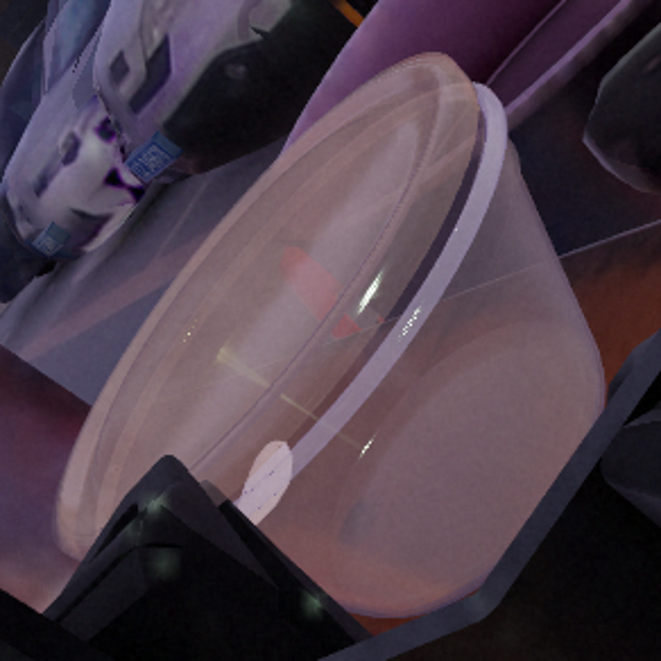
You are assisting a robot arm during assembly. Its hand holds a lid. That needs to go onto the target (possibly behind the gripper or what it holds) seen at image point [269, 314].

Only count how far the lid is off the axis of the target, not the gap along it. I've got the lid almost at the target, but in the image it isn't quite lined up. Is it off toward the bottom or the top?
bottom

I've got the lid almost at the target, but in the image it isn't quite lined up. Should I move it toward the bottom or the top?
top
